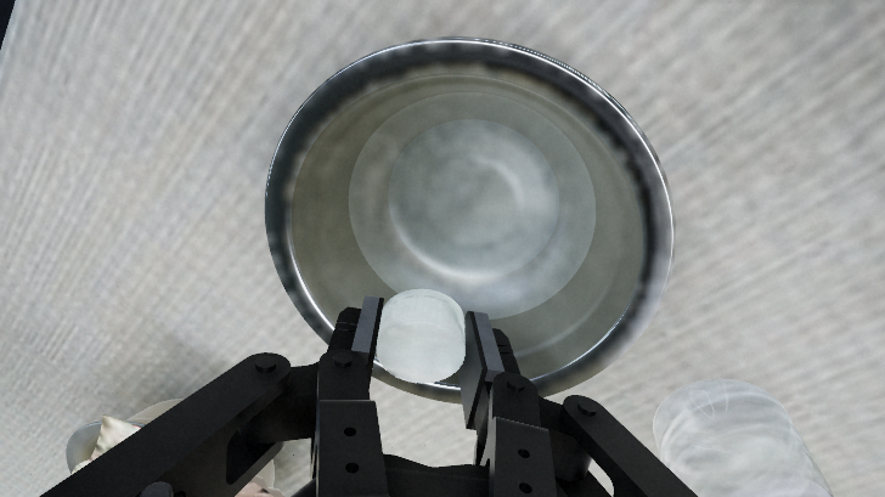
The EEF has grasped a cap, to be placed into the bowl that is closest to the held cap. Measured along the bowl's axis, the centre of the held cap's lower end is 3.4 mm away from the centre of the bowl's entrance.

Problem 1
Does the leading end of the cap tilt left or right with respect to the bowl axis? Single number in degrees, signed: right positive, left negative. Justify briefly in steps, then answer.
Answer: Leading end at x=422, y=321
10 mm back along its center line: x=420, y=342
If it were straight, that would be at x=416, y=339
The difference has a component of 5.3 px right
At about 2.93 px/mm, that's 5.3 / 2.93 = 1.8 mm
Its back end leans asin(1.8 / 10) = 10° that way, so its leading end points left
So: -10
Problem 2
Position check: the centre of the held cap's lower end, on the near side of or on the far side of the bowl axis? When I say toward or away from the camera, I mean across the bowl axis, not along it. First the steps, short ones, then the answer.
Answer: Leading end at x=422, y=321, bowl at x=453, y=261
Gap along the axis ≈ 3.4 mm
Pushed straight in, it lands at x=424, y=316
Its miss has a component of 61.3 px to the far side
Scale that way ≈ 2.33 px/mm
Offset = 61.3 / 2.33 = 26.3 mm
So: Far side
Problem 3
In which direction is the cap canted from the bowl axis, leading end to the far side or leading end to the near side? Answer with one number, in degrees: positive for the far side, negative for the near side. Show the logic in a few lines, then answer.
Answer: If it were straight, the cap would be seen about 40° from end-on
It's seen about 44° from end-on
Its back end leans 44 - 40 = 4° to the far side, so its leading end points to the near side
So: -4
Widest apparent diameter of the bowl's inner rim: 371 px
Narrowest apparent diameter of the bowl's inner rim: 321 px
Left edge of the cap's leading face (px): x=379, y=313
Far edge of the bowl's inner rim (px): x=412, y=383
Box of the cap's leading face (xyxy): [380, 288, 464, 351]
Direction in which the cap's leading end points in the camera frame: [0.03, -0.60, 0.80]
